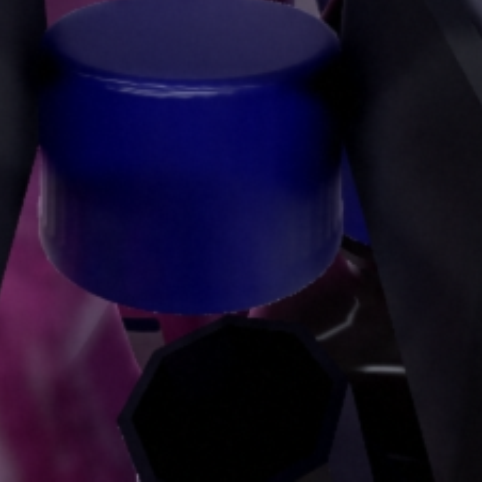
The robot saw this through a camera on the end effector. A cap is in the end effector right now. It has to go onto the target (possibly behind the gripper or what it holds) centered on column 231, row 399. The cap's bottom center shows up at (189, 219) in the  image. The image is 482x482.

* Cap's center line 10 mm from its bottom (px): (189, 122)
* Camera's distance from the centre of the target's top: 8.9 cm
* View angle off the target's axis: 45 degrees
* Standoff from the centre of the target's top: 18 mm
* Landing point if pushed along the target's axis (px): (233, 367)

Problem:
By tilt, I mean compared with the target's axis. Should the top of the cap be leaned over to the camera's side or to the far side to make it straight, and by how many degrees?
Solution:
To the camera's side, 2 degrees.

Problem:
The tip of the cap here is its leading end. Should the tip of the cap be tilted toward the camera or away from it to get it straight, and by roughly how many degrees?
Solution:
Away from the camera, 2°

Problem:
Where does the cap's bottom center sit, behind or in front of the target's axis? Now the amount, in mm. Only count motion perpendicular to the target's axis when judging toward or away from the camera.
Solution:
Behind, 4 mm

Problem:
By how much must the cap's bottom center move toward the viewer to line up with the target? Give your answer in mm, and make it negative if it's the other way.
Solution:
4

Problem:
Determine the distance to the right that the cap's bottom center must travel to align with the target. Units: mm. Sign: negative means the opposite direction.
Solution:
-1

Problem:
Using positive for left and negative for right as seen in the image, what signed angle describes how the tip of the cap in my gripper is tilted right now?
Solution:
15°

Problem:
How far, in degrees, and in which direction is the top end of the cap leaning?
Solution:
15° to the right
